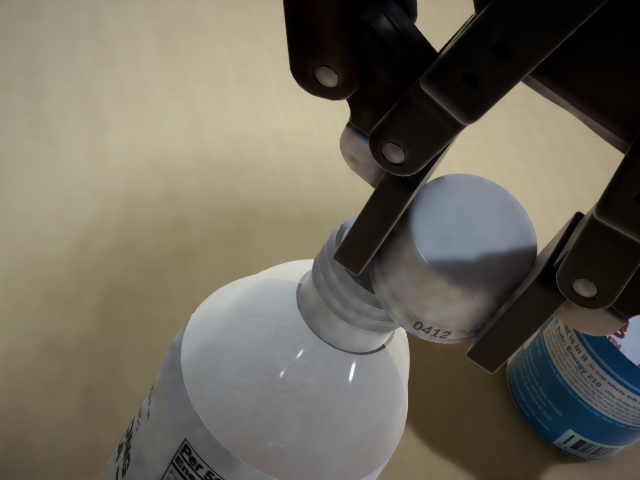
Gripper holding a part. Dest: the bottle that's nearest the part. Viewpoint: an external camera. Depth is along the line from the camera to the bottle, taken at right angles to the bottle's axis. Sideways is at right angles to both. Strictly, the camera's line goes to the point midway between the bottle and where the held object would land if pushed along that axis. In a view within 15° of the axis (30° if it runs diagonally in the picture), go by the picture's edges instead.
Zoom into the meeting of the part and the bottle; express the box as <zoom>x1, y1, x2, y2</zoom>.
<zoom>310, 200, 580, 470</zoom>
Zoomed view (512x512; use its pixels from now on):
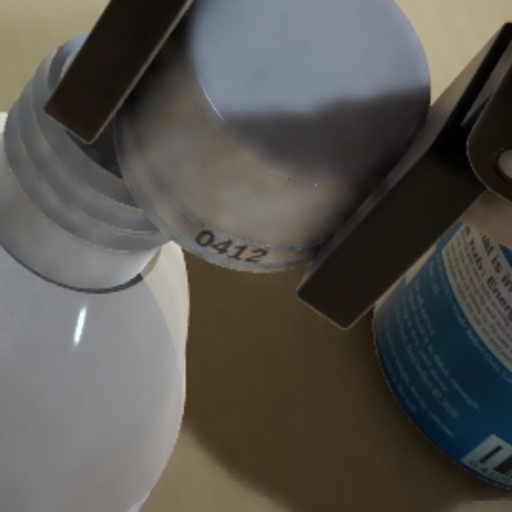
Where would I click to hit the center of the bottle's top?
(140, 108)
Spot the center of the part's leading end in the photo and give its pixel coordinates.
(240, 148)
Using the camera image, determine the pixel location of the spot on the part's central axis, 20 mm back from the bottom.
(301, 73)
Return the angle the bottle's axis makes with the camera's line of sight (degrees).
48°
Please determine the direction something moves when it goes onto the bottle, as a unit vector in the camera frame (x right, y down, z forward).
[-0.40, 0.61, 0.68]
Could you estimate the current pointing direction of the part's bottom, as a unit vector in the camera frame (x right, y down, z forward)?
[-0.25, 0.46, 0.85]
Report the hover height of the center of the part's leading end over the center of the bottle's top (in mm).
4.9 mm
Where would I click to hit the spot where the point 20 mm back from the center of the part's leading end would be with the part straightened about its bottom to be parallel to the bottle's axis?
(323, 45)
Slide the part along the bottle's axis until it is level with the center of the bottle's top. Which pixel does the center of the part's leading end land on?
(221, 172)
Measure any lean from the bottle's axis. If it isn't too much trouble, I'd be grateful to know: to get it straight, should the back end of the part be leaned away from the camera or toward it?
Away
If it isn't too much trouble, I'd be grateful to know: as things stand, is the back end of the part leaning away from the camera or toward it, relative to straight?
Toward
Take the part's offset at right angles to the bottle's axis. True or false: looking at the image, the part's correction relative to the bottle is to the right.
False
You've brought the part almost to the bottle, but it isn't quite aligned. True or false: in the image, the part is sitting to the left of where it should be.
False
